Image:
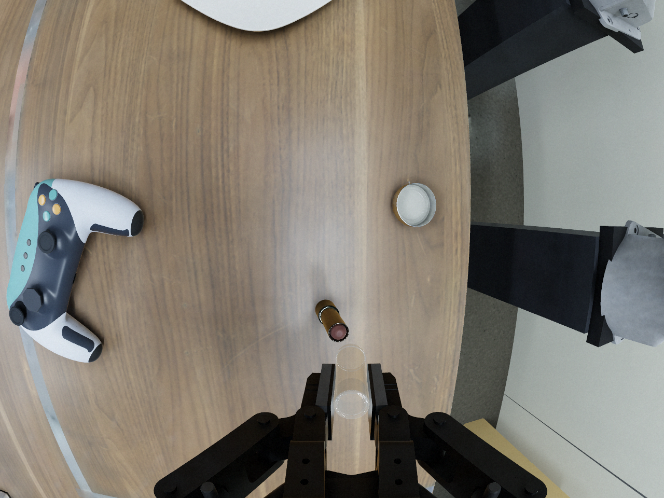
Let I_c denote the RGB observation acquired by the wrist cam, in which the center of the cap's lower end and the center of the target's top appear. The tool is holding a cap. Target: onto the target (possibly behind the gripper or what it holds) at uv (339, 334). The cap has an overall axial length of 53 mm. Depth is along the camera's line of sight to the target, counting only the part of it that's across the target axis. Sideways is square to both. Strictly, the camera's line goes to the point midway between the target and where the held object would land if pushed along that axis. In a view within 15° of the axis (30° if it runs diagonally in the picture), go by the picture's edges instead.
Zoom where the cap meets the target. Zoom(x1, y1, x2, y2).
zoom(300, 310, 400, 410)
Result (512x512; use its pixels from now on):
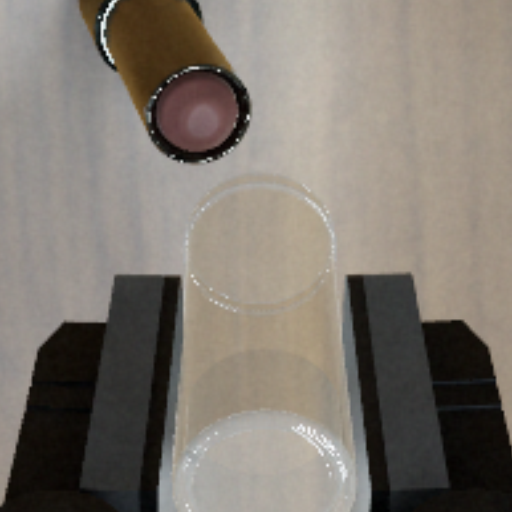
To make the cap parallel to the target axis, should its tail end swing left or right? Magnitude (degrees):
12 degrees right
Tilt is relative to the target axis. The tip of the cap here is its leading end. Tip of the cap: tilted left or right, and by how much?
Right by 12°
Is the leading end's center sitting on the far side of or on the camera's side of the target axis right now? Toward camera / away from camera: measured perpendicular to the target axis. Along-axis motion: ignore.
Far side
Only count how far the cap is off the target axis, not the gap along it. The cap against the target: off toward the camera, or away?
away
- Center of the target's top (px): x=203, y=122
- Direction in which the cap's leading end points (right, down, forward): [0.04, -0.14, 0.99]
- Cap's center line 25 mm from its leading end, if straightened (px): x=314, y=334
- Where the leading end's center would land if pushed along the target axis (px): x=204, y=142
